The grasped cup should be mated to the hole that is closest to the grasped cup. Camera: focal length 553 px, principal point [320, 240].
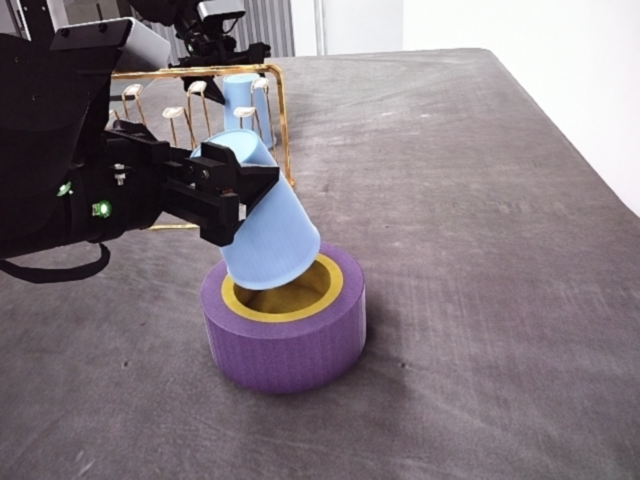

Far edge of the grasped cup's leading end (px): [268, 222]
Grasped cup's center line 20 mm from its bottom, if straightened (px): [270, 232]
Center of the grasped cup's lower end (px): [273, 252]
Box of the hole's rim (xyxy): [233, 254, 331, 313]
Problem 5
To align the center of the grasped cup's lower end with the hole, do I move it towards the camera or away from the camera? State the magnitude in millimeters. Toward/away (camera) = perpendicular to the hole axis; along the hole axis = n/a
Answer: 9.5 mm towards
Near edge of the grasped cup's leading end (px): [279, 286]
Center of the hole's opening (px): [282, 281]
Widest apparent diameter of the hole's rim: 98 px
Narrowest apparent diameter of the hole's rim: 58 px
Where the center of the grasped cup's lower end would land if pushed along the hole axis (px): [276, 276]
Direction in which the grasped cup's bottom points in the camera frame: [0.28, 0.70, 0.66]
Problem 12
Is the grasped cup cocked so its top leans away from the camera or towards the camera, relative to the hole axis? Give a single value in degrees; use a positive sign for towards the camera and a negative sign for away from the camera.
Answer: 9
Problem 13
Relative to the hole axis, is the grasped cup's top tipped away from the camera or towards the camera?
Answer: Towards
